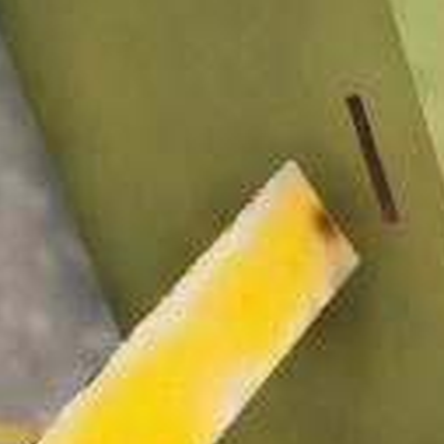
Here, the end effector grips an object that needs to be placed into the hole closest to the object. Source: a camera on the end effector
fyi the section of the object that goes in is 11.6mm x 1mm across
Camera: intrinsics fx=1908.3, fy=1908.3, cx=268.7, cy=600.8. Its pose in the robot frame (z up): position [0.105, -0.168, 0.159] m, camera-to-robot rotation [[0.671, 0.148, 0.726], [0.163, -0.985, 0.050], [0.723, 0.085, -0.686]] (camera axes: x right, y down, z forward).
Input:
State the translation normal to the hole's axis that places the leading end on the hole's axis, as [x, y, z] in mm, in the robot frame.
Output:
[-2.3, 2.5, 5.0]
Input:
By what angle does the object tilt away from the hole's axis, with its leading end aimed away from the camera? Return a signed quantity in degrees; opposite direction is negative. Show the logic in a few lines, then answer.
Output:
Leading end at [324, 211]
30 mm back along its center line: [172, 393]
If it were straight, that would be at [110, 365]
The difference has a component of 28.3 px toward the camera
At about 7.19 px/mm, that's 28.3 / 7.19 = 3.9 mm
Its back end leans asin(3.9 / 30) = 7° that way, so its leading end points away from the camera
Final answer: +7
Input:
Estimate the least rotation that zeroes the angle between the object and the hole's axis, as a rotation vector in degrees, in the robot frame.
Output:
[7, -8, -6]
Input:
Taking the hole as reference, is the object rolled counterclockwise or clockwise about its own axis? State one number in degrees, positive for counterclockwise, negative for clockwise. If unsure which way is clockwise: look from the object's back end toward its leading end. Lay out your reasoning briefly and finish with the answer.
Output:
Across its leading end, its midline runs from [290, 160] to [357, 261]
Matched to the hole, that would run from [301, 156] to [346, 265]
So it's rolled about 14° counterclockwise
Final answer: +14
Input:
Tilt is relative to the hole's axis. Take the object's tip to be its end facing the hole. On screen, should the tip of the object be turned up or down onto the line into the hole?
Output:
down
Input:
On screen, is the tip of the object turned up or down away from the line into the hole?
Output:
up
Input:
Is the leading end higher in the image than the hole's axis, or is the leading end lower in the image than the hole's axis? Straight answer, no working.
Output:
Lower
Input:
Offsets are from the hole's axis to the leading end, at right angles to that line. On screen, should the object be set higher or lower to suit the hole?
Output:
higher
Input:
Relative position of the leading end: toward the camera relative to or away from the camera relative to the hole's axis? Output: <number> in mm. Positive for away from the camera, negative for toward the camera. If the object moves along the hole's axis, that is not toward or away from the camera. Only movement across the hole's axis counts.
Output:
+5.9
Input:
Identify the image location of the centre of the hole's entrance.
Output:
[372, 160]
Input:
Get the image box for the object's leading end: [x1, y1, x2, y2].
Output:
[286, 158, 361, 263]
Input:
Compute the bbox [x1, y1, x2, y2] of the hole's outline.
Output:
[346, 95, 398, 223]
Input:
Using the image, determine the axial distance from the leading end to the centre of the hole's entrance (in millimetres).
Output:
2.9 mm
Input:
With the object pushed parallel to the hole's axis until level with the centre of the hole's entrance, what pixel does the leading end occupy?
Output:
[342, 198]
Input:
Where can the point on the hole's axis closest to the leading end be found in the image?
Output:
[354, 173]
